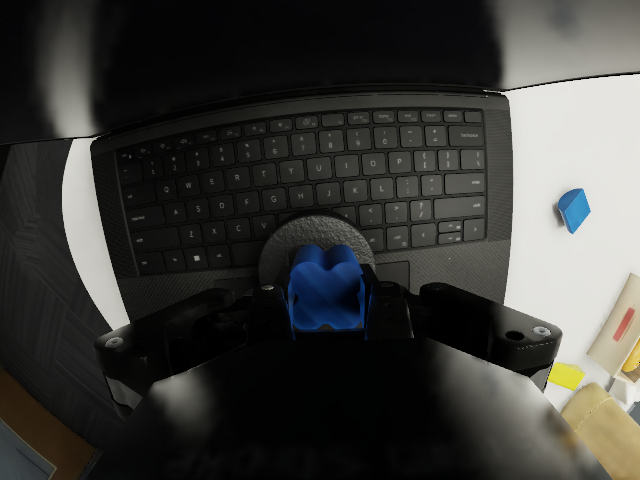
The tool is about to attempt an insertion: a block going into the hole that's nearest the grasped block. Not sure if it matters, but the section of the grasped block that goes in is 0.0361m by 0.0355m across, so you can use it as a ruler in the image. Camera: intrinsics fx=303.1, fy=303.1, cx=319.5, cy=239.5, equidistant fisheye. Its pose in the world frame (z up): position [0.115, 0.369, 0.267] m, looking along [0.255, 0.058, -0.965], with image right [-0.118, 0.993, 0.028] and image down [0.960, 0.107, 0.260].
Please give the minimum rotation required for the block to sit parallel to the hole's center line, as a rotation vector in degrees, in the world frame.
[-2, 5, 0]
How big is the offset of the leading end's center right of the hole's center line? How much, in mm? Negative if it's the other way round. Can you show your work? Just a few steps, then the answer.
Leading end at [325, 273], hole at [317, 274]
Gap along the axis ≈ 15.8 mm
Pushed straight in, it lands at [324, 264]
Its miss has a component of 7.5 px right
Scale that way ≈ 1.52 px/mm
Offset = 7.5 / 1.52 = 4.9 mm
Answer: 4.9
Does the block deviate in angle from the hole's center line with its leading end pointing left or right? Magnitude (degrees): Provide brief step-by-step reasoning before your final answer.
Leading end at [325, 273]
30 mm back along its center line: [326, 289]
If it were straight, that would be at [327, 294]
The difference has a component of 1.1 px left
At about 1.96 px/mm, that's 1.1 / 1.96 = 0.6 mm
Its rear end leans asin(0.6 / 30) = 1° that way, so its leading end points right
Answer: Right, 1°
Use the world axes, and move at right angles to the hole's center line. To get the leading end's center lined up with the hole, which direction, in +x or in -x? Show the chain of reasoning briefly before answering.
Move right ≈ -4.9 mm, along [-0.20, 0.98, 0.00]
Move away from the camera ≈ 6.3 mm, along [0.98, 0.20, 0.00]
x: -4.9 × -0.2 + 6.3 × 0.98 = 7.2 mm
Answer: +x
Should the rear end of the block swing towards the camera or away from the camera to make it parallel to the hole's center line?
Away
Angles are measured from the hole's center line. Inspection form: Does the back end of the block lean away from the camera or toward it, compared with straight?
The back end leans 5° toward the camera.
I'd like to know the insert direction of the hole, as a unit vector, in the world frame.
[0.00, 0.00, -1.00]
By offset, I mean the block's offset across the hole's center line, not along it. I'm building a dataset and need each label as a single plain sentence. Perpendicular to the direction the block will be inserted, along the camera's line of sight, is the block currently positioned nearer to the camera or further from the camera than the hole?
It is positioned nearer to the camera.
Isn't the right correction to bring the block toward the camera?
No
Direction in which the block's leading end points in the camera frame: [0.00, -0.18, 0.98]
